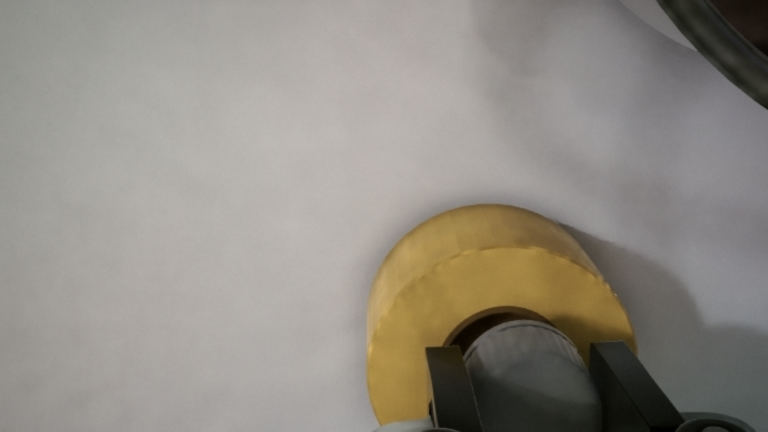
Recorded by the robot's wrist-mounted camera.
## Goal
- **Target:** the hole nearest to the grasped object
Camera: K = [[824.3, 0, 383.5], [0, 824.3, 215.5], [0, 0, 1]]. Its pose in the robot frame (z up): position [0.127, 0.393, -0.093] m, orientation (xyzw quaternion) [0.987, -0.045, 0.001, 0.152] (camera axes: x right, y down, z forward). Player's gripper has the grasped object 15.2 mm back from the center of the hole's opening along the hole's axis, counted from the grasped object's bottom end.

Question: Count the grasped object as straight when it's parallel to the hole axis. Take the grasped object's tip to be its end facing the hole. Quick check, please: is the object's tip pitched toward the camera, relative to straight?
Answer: No
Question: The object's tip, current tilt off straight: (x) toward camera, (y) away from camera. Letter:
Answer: y
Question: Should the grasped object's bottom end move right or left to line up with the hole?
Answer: Left
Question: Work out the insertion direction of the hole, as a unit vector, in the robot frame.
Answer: [0.00, 0.00, -1.00]
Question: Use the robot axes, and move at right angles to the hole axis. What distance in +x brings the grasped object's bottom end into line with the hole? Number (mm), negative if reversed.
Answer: -2
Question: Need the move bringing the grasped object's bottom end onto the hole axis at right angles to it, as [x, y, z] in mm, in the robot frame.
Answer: [-1.6, -5.2, 0.0]
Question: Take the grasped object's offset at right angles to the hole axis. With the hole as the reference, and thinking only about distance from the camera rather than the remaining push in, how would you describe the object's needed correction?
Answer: Further from the camera
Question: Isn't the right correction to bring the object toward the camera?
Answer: No
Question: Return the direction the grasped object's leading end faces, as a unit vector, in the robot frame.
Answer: [0.01, -0.06, -1.00]
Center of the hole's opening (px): (502, 373)
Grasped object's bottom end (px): (520, 386)
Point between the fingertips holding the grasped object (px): (522, 387)
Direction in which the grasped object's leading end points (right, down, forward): [0.00, -0.24, 0.97]
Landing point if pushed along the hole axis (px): (508, 352)
